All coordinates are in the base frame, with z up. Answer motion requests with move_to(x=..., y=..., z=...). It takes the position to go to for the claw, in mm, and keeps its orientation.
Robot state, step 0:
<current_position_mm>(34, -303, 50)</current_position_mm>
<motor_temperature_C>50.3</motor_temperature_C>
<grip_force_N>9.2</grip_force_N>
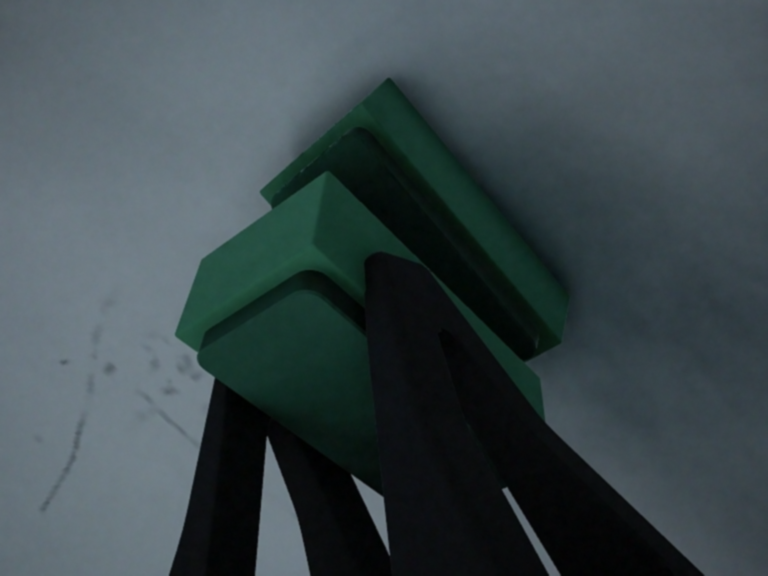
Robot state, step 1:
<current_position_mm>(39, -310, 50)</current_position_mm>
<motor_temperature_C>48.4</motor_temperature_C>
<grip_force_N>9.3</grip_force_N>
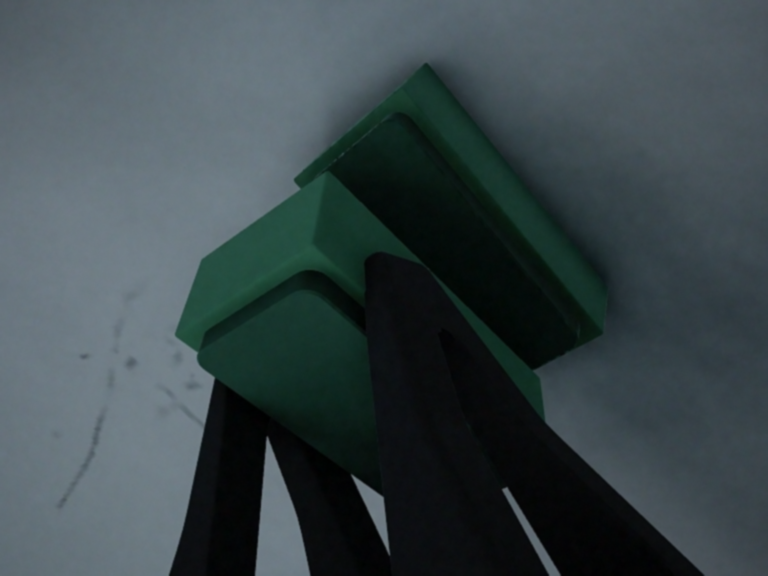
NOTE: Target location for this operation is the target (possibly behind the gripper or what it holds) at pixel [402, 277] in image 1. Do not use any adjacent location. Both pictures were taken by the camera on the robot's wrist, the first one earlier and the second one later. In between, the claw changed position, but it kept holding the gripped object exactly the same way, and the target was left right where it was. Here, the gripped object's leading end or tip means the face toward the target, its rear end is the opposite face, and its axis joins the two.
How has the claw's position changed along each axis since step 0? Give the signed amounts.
(5, -7, 0)
